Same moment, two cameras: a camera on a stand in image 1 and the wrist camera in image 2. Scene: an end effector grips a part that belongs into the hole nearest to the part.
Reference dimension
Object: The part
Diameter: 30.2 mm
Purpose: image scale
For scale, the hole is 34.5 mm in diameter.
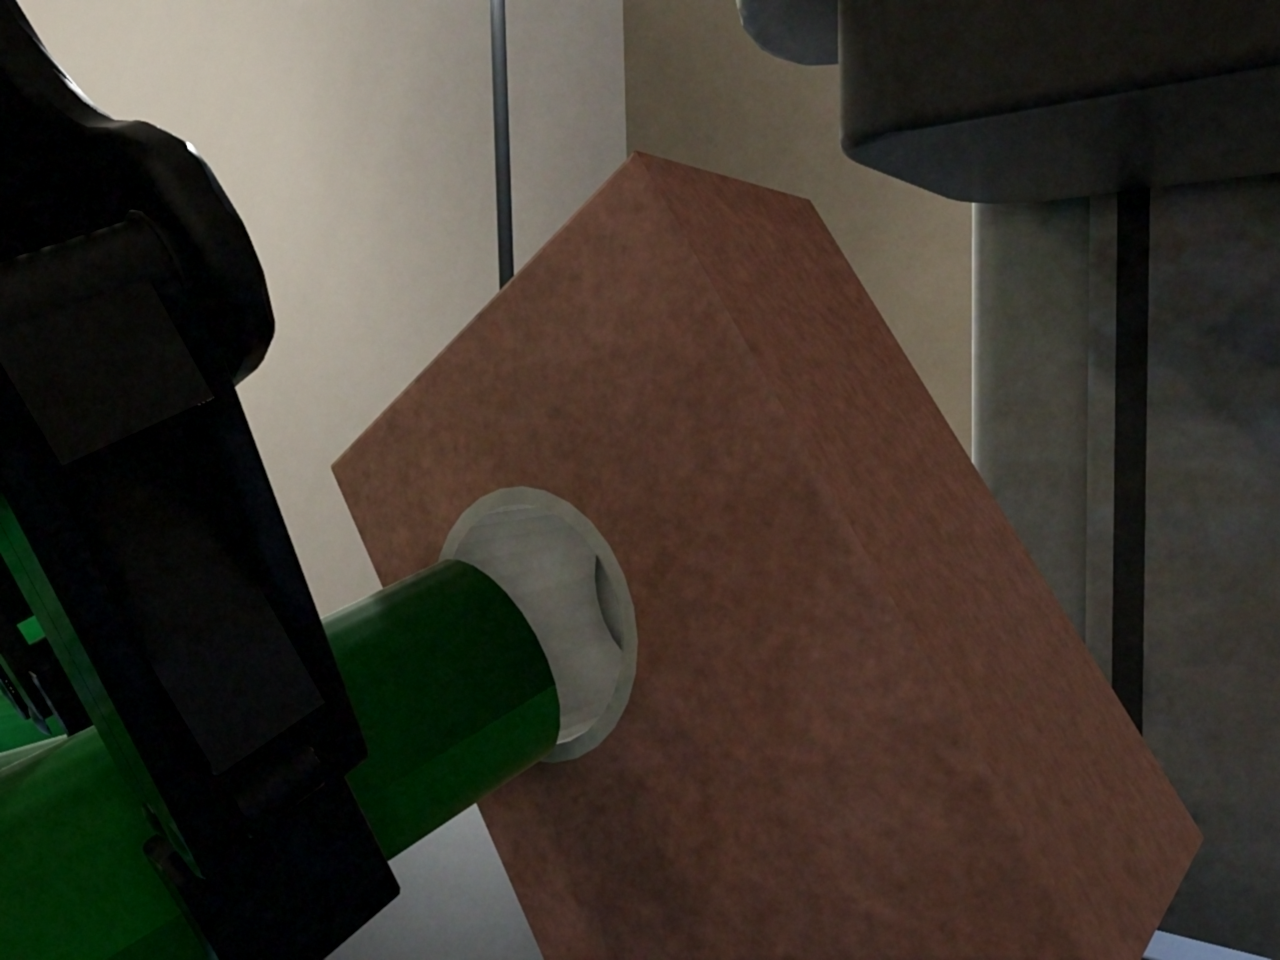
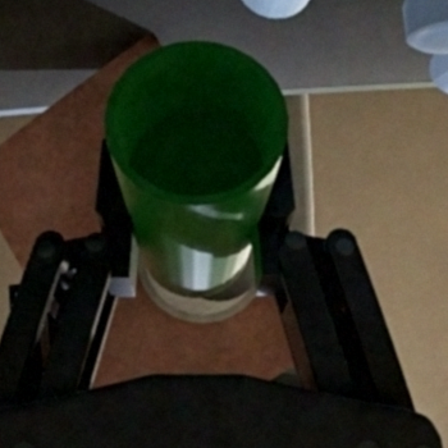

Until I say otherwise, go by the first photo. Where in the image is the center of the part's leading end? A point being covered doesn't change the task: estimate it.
[487, 661]

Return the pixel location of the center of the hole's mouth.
[527, 624]

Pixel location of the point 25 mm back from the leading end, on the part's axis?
[324, 752]

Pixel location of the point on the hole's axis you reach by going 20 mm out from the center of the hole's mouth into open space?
[419, 653]

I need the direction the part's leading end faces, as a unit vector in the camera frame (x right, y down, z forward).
[0.70, -0.34, 0.62]

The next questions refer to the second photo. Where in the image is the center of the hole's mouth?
[201, 256]

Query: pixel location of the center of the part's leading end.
[195, 245]

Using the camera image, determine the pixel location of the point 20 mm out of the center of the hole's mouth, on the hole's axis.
[188, 259]

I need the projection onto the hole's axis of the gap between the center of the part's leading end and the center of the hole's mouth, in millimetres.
8 mm

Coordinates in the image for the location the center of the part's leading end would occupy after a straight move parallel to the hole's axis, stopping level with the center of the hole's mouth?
[200, 244]

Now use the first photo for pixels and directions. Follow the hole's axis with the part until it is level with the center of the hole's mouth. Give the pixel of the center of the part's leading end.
[529, 648]

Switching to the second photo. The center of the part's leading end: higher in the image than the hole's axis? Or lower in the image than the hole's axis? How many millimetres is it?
higher, 3 mm

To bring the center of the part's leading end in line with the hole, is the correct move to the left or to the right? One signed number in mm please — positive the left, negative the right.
0

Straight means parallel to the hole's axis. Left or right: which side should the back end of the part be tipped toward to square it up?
Left

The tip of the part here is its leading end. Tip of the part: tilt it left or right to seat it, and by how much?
Right by 10°

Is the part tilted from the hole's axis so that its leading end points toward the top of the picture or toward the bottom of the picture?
down

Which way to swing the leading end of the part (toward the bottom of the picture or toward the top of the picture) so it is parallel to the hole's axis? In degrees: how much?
up, 16 deg

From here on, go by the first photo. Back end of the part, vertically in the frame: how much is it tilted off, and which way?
12°, down

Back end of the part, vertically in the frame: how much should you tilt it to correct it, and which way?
12°, up
